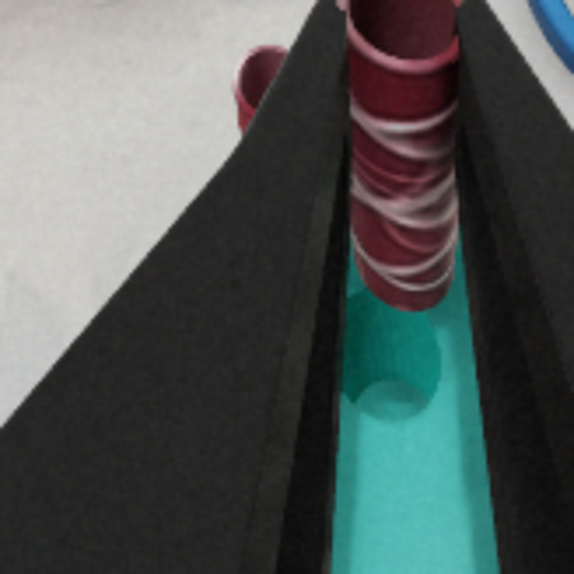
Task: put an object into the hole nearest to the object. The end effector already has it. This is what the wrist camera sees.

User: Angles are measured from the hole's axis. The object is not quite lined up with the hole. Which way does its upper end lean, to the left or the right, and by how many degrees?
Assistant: To the right, 3°
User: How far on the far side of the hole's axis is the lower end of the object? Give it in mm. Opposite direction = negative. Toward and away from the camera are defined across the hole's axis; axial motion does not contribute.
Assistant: 7
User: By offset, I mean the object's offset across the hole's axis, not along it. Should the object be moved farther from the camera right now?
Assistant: No
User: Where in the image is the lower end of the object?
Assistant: x=402, y=255
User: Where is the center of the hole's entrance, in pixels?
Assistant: x=384, y=351
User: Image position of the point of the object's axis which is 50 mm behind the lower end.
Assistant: x=402, y=47
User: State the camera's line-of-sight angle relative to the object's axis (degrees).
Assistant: 23°
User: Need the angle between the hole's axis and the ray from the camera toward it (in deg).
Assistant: 19°
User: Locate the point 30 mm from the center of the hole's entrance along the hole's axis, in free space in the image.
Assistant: x=368, y=250
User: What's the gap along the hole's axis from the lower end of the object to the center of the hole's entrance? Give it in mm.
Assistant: 11 mm
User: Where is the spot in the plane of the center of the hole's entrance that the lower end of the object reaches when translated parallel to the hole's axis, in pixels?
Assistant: x=406, y=289
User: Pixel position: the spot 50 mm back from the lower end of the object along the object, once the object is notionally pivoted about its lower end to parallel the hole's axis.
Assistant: x=378, y=47
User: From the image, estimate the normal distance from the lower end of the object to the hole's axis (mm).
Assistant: 8 mm
